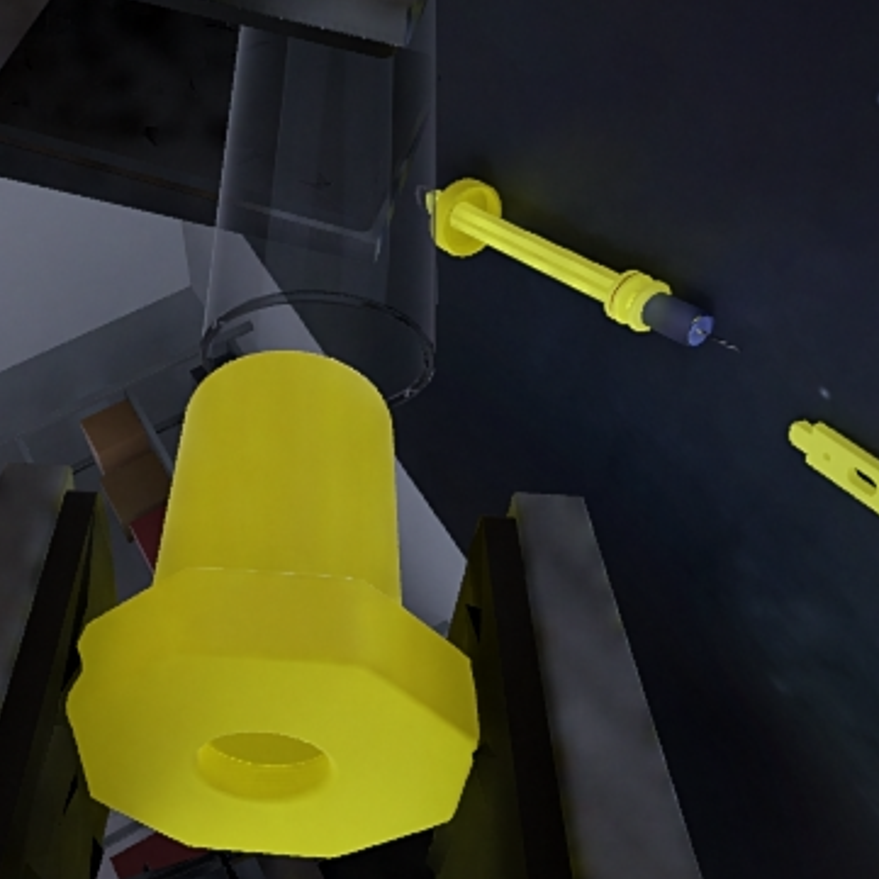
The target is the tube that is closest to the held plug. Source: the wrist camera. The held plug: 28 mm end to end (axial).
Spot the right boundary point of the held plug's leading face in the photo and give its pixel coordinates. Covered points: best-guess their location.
(391, 434)
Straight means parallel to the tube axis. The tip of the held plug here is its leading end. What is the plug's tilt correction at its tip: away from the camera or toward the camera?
The tip needs 19.4° toward the camera.
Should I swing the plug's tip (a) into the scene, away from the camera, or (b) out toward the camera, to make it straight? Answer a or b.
b
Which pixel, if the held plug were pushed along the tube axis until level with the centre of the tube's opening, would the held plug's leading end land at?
(293, 363)
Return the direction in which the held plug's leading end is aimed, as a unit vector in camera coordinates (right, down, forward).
[0.08, -0.70, 0.71]
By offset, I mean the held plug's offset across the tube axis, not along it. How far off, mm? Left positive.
2 mm
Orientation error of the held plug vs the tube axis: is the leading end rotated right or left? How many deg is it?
left, 0.5°
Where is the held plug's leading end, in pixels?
(288, 427)
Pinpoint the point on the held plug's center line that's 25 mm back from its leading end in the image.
(267, 715)
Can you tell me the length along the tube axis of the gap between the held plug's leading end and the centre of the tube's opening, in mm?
6 mm
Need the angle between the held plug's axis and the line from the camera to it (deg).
43.6°
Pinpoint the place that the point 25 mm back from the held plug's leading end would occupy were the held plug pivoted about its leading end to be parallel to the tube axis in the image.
(262, 761)
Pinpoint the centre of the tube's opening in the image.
(316, 365)
